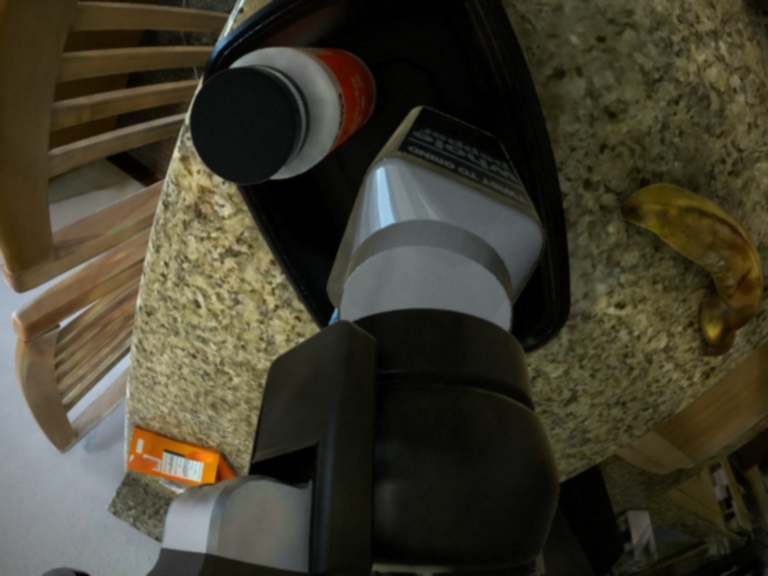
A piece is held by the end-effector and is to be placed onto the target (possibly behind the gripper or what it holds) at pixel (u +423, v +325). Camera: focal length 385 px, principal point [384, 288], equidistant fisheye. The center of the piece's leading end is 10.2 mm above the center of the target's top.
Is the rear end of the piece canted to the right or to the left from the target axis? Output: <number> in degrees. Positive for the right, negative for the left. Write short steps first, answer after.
Leading end at [420, 374]
30 mm back along its center line: [418, 506]
If it were straight, that would be at [404, 494]
The difference has a component of 16.8 px to the right
At about 5.53 px/mm, that's 16.8 / 5.53 = 3.0 mm
Its rear end leans asin(3.0 / 30) = 6° that way, so its leading end points to the left
So: +6

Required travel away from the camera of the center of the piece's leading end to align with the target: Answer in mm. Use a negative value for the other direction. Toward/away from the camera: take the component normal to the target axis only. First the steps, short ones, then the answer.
Leading end at [420, 374], target at [423, 325]
Gap along the axis ≈ 10.2 mm
Pushed straight on, it lands at [424, 344]
Its miss has a component of 19.0 px further from the camera
Scale that way ≈ 3.17 px/mm
Offset = 19.0 / 3.17 = 6.0 mm
So: -6.0

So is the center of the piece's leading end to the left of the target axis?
no

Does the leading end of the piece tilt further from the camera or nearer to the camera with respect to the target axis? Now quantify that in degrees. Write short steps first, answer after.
If it were straight, the piece would be seen about 46° from end-on
It's seen about 59° from end-on
Its rear end leans 59 - 46 = 13° further from the camera, so its leading end points nearer to the camera
So: nearer, 13°
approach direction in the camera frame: [0.16, -0.55, 0.82]
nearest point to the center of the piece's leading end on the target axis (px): [419, 354]
